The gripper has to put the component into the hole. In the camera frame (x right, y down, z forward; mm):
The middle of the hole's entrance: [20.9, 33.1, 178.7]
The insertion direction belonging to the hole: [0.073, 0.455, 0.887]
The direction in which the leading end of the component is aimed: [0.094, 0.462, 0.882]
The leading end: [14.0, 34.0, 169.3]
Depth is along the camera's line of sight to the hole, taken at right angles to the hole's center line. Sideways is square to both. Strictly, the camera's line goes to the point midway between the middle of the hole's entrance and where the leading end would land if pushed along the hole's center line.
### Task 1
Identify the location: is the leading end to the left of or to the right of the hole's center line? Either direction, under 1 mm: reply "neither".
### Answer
left
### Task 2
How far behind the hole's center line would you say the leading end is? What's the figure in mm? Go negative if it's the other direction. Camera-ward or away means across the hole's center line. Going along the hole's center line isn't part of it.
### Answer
-6
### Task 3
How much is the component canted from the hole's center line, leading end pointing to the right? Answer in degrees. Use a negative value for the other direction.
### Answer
1
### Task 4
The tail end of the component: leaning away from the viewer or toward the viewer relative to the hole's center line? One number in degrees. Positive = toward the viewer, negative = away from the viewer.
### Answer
0
